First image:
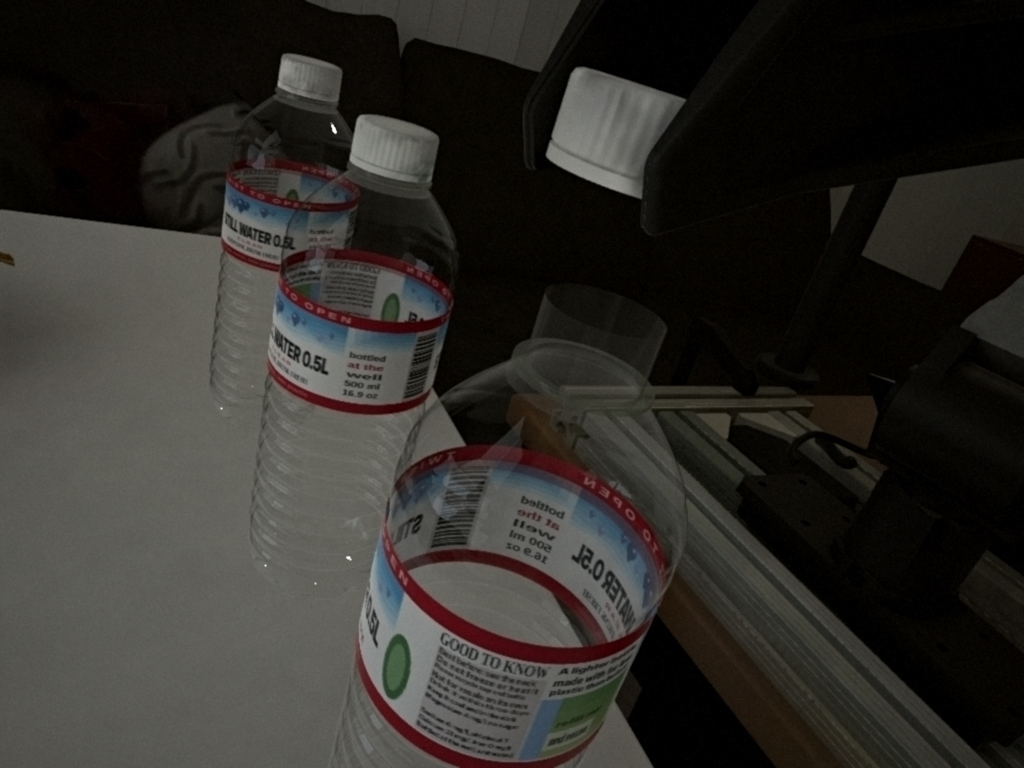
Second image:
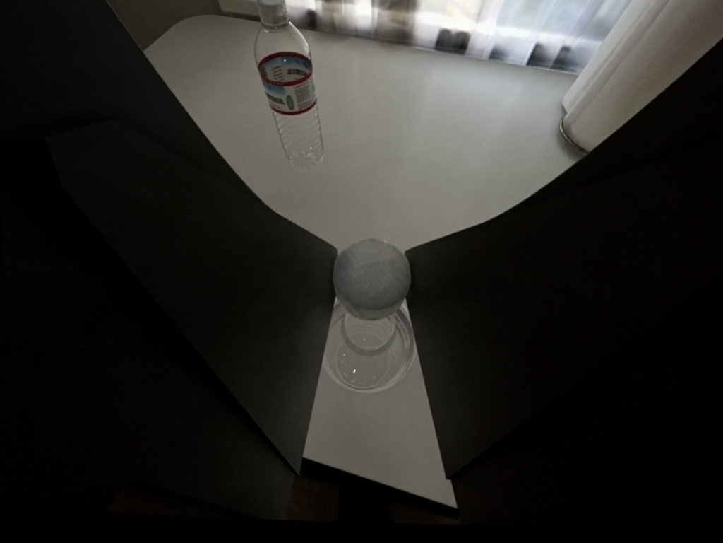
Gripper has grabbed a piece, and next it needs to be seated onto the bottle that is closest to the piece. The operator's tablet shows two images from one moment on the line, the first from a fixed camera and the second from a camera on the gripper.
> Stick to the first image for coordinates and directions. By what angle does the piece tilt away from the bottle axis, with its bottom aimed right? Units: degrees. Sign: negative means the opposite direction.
-1.0
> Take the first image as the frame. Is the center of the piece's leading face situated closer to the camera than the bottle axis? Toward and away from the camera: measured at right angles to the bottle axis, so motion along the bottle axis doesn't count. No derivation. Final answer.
Yes
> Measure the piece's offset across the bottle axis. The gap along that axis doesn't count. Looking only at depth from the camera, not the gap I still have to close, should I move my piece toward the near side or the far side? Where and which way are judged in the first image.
Toward the far side.
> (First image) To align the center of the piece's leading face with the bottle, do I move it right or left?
Right
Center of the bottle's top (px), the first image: x=584, y=370
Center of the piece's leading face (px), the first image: x=626, y=180
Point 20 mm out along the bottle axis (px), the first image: x=617, y=278
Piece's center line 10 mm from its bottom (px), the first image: x=647, y=120
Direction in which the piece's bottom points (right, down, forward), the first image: [-0.28, 0.86, 0.43]
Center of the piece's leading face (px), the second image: x=370, y=286
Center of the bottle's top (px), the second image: x=368, y=326
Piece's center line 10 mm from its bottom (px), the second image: x=371, y=276
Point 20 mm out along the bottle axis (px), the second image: x=370, y=316
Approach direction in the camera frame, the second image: [-0.02, 0.41, 0.91]
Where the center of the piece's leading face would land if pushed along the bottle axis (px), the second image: x=367, y=311
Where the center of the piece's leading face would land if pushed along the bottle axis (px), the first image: x=559, y=376
